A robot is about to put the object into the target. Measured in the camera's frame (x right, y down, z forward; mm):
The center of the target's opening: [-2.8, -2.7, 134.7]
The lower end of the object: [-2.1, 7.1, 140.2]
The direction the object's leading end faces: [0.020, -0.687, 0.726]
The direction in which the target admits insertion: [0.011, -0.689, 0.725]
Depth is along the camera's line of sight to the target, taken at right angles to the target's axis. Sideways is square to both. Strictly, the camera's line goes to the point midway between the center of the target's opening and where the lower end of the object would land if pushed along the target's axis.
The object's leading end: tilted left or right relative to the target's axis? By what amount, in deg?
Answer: Right, 1°
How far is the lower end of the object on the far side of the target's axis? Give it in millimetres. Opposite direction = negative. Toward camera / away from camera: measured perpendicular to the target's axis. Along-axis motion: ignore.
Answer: 10.8
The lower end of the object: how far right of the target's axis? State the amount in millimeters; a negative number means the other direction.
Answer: 1.1
